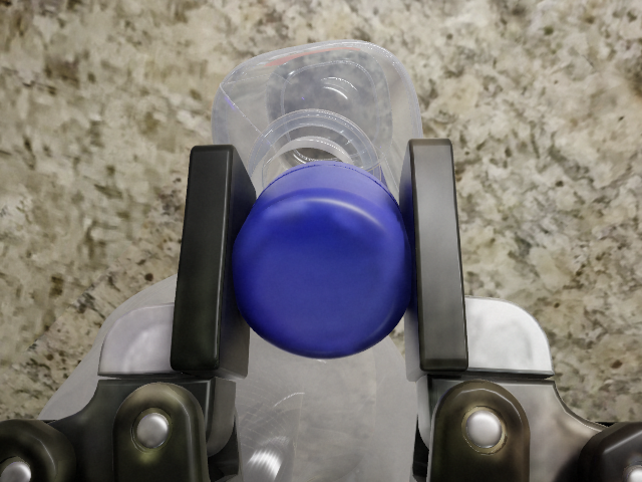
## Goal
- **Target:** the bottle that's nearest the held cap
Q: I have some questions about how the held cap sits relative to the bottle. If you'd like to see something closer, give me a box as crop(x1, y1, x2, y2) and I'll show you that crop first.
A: crop(220, 70, 540, 390)
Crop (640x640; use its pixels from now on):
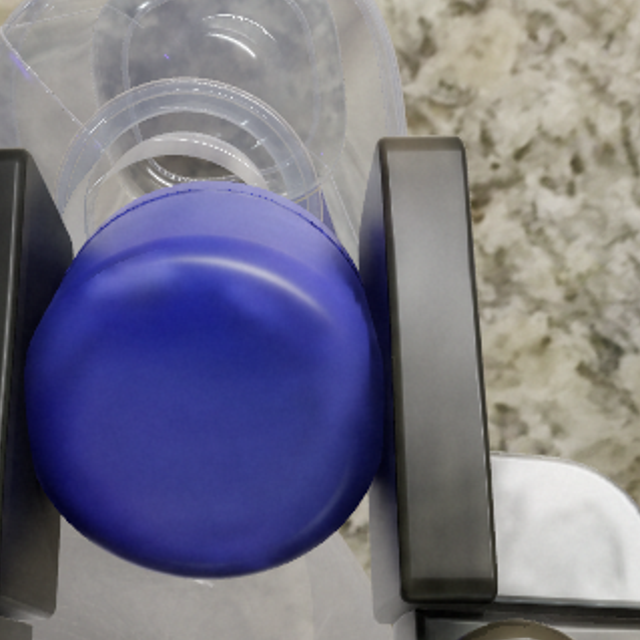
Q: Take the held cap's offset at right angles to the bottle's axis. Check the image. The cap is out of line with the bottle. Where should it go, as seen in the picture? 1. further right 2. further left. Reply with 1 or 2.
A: 2
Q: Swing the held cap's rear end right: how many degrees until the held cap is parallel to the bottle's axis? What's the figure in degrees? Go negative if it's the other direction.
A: 0
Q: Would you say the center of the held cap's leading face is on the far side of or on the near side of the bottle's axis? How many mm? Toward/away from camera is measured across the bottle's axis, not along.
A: far side, 4.9 mm
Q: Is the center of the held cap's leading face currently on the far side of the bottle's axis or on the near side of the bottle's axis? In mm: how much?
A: far side, 4.9 mm
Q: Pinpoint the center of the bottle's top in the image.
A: (175, 258)
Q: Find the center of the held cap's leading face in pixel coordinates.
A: (213, 335)
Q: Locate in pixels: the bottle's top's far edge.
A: (157, 369)
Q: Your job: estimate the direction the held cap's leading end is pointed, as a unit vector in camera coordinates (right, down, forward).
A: [0.06, -0.35, 0.93]
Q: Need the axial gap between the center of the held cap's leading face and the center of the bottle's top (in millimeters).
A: 8.0 mm
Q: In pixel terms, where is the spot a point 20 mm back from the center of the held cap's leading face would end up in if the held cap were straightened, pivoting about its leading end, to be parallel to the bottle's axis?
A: (204, 418)
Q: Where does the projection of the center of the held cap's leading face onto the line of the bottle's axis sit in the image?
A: (169, 279)
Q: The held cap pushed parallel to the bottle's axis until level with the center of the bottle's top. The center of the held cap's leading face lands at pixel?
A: (215, 310)
